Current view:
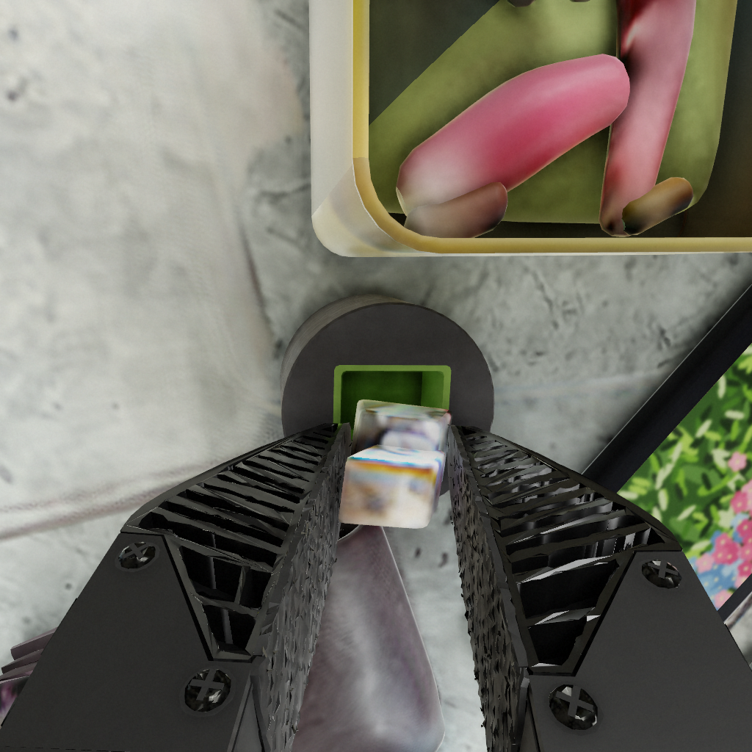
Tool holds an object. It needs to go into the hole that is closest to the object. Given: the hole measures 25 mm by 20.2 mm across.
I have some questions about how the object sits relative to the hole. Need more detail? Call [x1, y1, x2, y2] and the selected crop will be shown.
[250, 340, 500, 590]
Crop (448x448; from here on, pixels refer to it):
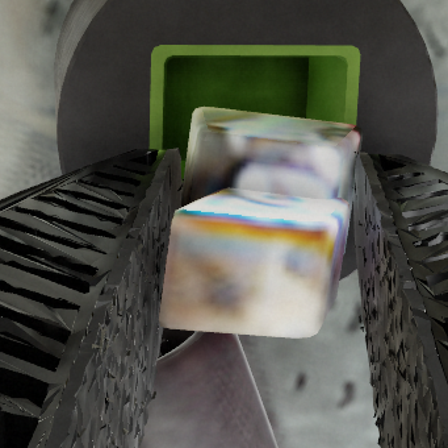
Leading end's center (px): (268, 180)
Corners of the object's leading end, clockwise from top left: (194, 103), (360, 124), (340, 255), (176, 237)
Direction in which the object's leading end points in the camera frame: [-0.09, -0.11, 0.99]
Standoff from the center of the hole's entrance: 4.8 mm
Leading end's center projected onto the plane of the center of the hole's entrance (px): (260, 169)
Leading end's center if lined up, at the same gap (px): (262, 138)
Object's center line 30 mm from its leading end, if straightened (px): (331, 269)
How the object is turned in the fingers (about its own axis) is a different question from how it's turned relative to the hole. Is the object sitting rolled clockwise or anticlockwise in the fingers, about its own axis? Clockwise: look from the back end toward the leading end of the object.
Clockwise
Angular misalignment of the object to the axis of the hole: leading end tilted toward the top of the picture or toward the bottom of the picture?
Down
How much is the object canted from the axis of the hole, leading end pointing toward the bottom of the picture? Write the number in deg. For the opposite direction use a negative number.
5
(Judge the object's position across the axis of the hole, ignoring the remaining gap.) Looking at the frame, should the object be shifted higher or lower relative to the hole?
Higher
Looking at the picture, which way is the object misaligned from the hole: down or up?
Down
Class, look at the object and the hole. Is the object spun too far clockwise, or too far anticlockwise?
clockwise
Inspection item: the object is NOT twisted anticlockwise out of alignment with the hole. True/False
True
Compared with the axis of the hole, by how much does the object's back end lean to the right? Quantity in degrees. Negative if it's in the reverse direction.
-5
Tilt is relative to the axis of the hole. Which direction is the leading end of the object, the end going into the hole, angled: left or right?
right
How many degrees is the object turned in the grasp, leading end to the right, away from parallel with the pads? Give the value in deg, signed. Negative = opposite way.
-8
